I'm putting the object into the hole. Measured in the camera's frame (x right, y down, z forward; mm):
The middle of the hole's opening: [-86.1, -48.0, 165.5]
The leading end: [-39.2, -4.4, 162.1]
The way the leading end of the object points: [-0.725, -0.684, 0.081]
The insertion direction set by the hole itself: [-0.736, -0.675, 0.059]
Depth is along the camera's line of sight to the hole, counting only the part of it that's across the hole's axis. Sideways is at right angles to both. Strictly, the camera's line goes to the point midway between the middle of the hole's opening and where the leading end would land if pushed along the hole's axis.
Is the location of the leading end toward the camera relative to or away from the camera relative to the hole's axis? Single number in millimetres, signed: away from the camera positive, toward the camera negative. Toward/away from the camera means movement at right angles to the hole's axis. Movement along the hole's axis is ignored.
0.4
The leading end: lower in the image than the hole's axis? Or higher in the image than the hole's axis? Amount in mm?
Lower, 0.3 mm
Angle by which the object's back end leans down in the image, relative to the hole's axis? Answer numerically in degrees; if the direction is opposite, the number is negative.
1
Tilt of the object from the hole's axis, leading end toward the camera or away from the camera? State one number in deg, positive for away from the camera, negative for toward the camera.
1
